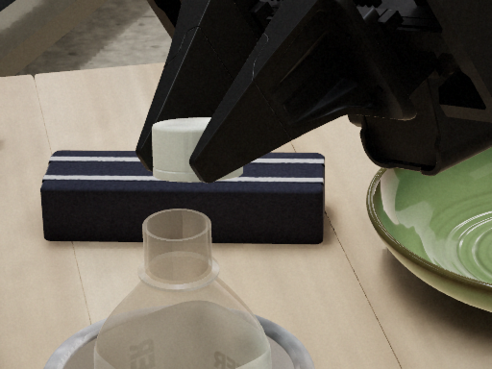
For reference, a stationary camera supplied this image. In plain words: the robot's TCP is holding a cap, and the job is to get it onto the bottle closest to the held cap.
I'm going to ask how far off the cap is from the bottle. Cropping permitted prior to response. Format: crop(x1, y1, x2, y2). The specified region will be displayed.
crop(100, 50, 310, 260)
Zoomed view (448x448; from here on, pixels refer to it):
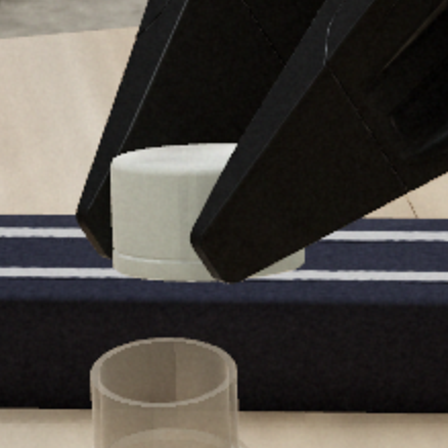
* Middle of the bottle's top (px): (163, 371)
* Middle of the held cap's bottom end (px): (209, 266)
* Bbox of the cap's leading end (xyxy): [113, 251, 304, 281]
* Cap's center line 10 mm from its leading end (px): (207, 207)
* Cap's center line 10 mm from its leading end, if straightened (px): (207, 213)
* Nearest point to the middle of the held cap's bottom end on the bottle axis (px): (160, 287)
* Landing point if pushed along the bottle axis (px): (211, 349)
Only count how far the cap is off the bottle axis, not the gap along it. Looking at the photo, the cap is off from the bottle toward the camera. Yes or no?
No
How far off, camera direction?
7.3 mm too far from the camera.
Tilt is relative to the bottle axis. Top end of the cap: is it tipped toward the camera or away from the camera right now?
away
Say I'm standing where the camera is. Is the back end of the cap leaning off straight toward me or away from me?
Away
